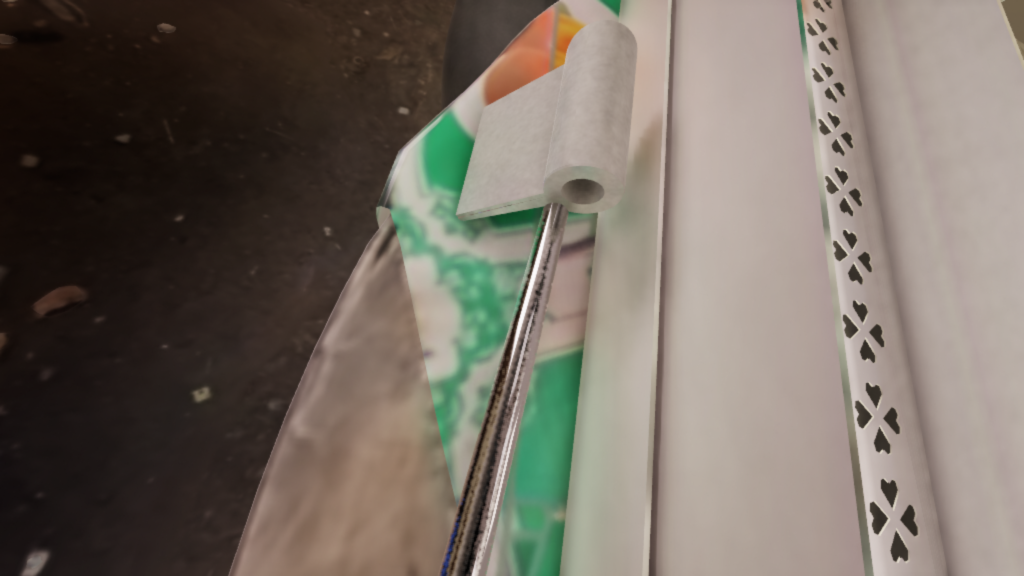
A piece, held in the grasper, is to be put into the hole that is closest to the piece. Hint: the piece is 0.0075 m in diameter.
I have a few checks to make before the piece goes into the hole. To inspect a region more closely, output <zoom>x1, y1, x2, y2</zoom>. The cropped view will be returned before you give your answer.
<zoom>500, 160, 630, 290</zoom>
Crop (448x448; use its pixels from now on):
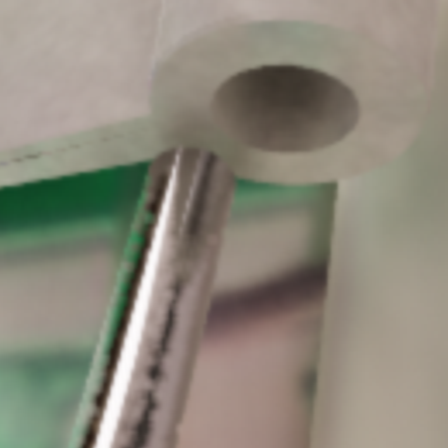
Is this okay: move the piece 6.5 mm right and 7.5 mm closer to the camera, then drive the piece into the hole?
Not yet. Tilt the piece's tail end 3 degrees right and 14 degrees farther from the camera, pivoting on its leading end. Then make that move, and slide it straight in.
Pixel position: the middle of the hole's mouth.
(284,111)
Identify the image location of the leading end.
(191,180)
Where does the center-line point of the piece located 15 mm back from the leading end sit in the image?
(156,318)
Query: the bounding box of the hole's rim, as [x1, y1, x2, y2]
[211, 65, 359, 153]
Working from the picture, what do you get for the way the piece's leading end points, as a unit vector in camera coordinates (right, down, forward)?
[0.25, -0.83, 0.50]
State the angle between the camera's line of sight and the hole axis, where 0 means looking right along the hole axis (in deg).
55
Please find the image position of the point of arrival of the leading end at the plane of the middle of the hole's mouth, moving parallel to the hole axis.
(195,155)
